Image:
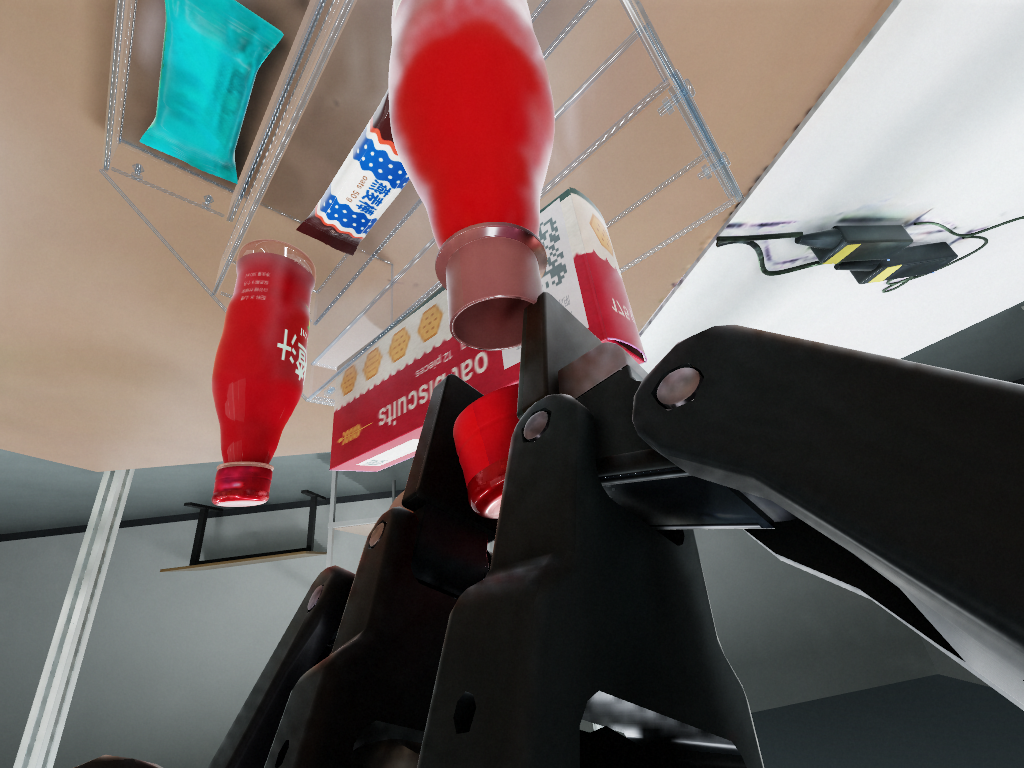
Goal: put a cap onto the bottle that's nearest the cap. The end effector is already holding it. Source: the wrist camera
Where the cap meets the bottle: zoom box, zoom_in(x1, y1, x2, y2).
zoom_in(350, 240, 600, 490)
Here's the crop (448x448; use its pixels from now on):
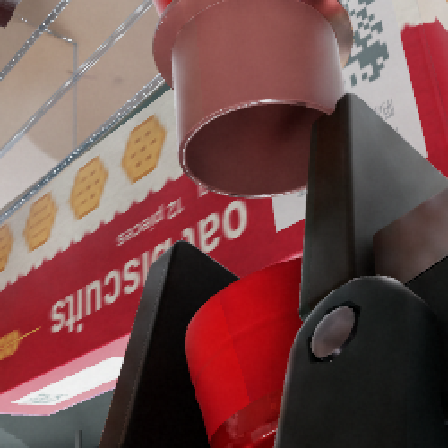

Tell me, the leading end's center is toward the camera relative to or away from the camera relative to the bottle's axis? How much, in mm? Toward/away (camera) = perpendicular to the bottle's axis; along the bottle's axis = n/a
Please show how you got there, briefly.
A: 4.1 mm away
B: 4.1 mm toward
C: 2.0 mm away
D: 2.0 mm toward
Leading end at (293, 315), bottle at (267, 155)
Gap along the axis ≈ 21.4 mm
Pushed straight on, it lands at (273, 170)
Its miss has a component of 15.9 px away from the camera
Scale that way ≈ 3.92 px/mm
Offset = 15.9 / 3.92 = 4.1 mm
=> A

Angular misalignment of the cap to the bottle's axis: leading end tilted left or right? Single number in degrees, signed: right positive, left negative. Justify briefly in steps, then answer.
Leading end at (293, 315)
10 mm back along its center line: (316, 387)
If it were straight, that would be at (303, 393)
The difference has a component of 13.9 px right
At about 8.36 px/mm, that's 13.9 / 8.36 = 1.7 mm
Its back end leans asin(1.7 / 10) = 10° that way, so its leading end points left
=> -10

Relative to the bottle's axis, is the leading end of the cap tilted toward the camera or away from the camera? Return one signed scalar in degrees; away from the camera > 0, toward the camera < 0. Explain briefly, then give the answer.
Leading end at (293, 315)
10 mm back along its center line: (316, 387)
If it were straight, that would be at (303, 393)
The difference has a component of 2.3 px toward the camera
At about 1.88 px/mm, that's 2.3 / 1.88 = 1.2 mm
Its back end leans asin(1.2 / 10) = 7° that way, so its leading end points away from the camera
=> 7
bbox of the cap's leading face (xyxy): [182, 250, 398, 367]
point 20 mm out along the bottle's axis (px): (285, 294)
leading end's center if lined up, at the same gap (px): (287, 305)
